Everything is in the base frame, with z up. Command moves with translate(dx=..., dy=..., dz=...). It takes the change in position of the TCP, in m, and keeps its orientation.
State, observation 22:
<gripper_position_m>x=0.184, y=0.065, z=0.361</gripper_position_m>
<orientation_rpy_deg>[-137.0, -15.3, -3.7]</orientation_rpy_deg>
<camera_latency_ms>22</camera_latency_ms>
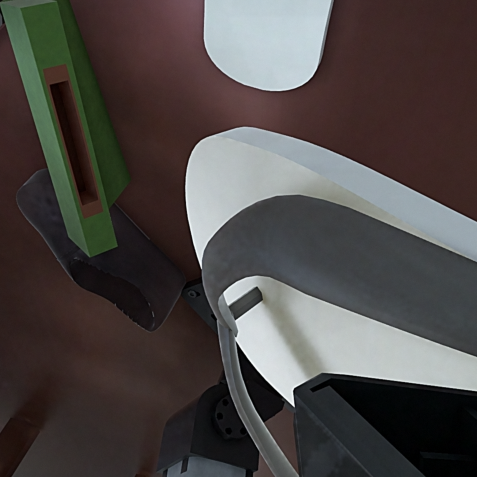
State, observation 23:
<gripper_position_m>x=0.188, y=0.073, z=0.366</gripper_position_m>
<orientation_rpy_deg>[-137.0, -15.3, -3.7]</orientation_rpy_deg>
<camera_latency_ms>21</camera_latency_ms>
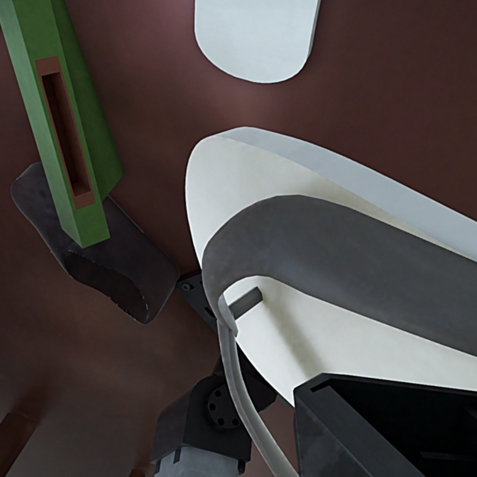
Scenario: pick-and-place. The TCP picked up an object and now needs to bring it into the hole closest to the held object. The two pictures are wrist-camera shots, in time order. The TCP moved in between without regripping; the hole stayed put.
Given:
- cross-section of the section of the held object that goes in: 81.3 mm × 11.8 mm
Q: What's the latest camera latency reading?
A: 21 ms

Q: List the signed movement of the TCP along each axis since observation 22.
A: x=0.004, y=0.008, z=0.005
